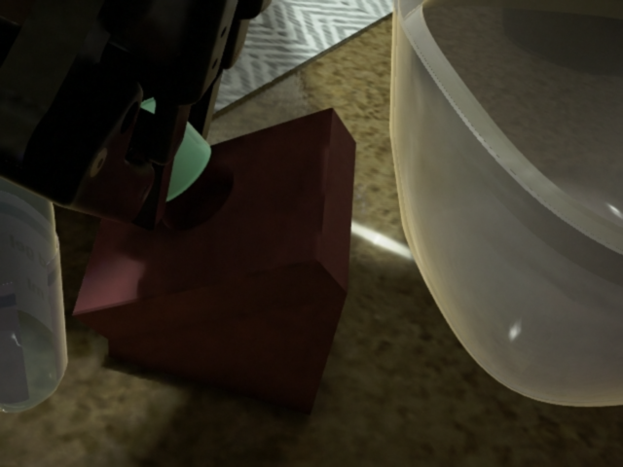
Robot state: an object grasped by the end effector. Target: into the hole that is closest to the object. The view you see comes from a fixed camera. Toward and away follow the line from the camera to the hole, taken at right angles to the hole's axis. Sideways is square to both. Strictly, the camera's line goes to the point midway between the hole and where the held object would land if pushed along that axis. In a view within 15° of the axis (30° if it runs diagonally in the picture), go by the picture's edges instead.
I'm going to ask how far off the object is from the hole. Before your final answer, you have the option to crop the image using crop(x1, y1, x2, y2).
crop(110, 120, 270, 280)
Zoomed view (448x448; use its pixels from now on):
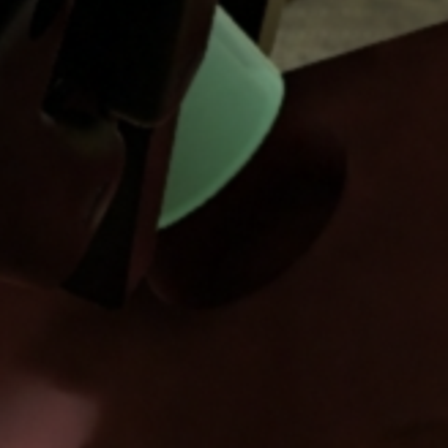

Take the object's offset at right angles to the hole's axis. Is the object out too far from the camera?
Yes

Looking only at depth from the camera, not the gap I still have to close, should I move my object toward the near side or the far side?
Toward the near side.

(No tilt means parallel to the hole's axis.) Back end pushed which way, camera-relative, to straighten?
Toward the camera.
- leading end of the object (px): (197, 151)
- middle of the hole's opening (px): (243, 207)
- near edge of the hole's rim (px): (296, 261)
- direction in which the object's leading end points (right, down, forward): [0.57, 0.63, 0.53]
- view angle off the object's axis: 68°
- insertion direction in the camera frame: [0.46, 0.54, 0.70]
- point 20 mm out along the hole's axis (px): (128, 92)
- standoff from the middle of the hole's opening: 7.0 mm
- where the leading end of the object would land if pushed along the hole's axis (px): (235, 189)
